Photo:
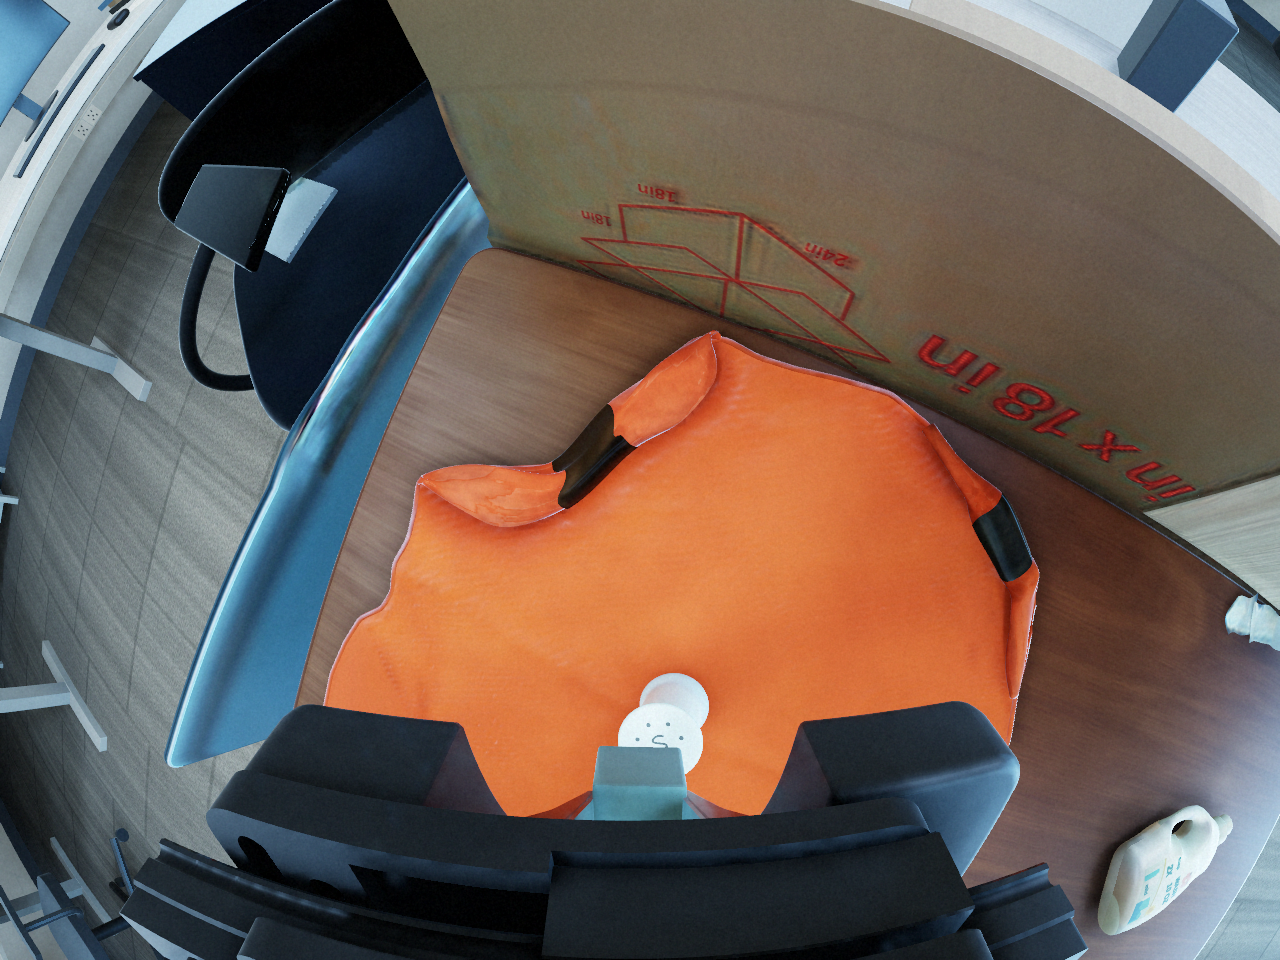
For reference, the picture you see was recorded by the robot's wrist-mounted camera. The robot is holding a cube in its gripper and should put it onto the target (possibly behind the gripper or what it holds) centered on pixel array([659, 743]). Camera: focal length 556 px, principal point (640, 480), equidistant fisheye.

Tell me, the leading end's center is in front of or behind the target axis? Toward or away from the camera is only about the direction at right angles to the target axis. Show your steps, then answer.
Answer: Leading end at (638, 778), target at (659, 743)
Gap along the axis ≈ 27.5 mm
Pushed straight on, it lands at (651, 747)
Its miss has a component of 6.8 px away from the viewer
Scale that way ≈ 2.66 px/mm
Offset = 6.8 / 2.66 = 2.6 mm
Answer: behind

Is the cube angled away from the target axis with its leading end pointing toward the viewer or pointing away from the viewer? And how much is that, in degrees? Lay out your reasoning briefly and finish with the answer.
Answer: Leading end at (638, 778)
20 mm back along its center line: (638, 816)
If it were straight, that would be at (626, 806)
The difference has a component of 5.5 px away from the viewer
At about 3.19 px/mm, that's 5.5 / 3.19 = 1.7 mm
Its rear end leans asin(1.7 / 20) = 5° that way, so its leading end points toward the viewer
Answer: 5° toward

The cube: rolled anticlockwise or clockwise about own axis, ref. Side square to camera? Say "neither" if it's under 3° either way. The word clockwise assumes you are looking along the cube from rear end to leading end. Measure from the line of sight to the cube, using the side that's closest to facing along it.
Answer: neither

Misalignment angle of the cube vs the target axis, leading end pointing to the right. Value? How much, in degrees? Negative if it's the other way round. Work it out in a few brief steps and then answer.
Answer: Leading end at (638, 778)
20 mm back along its center line: (638, 816)
If it were straight, that would be at (626, 806)
The difference has a component of 15.0 px to the right
At about 3.8 px/mm, that's 15.0 / 3.8 = 3.9 mm
Its rear end leans asin(3.9 / 20) = 11° that way, so its leading end points to the left
Answer: -11

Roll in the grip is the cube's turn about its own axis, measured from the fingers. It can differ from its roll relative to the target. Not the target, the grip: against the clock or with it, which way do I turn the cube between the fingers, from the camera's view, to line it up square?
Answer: against

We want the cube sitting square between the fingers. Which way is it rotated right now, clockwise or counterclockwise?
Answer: Right now it's rotated clockwise, by 2°.

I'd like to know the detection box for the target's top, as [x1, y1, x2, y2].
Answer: [617, 703, 702, 781]

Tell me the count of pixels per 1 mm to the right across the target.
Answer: 2.9

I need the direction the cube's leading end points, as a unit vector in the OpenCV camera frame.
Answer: [0.00, -0.02, 1.00]
